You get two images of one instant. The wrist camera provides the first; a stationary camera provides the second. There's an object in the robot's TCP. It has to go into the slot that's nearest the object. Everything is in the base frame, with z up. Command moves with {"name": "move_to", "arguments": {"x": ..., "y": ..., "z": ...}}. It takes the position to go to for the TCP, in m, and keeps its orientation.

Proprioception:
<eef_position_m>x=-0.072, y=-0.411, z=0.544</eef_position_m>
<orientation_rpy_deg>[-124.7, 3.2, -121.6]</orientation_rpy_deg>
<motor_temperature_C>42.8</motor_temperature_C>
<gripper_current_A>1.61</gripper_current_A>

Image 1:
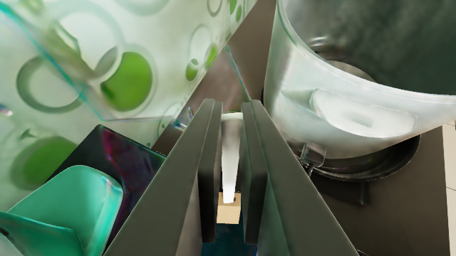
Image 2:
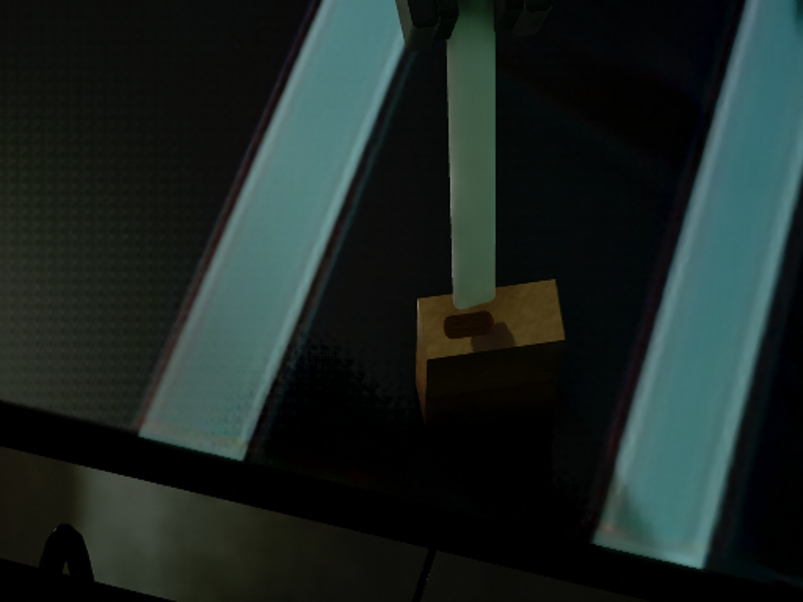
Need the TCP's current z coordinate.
0.544

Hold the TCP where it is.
{"name": "move_to", "arguments": {"x": -0.072, "y": -0.411, "z": 0.544}}
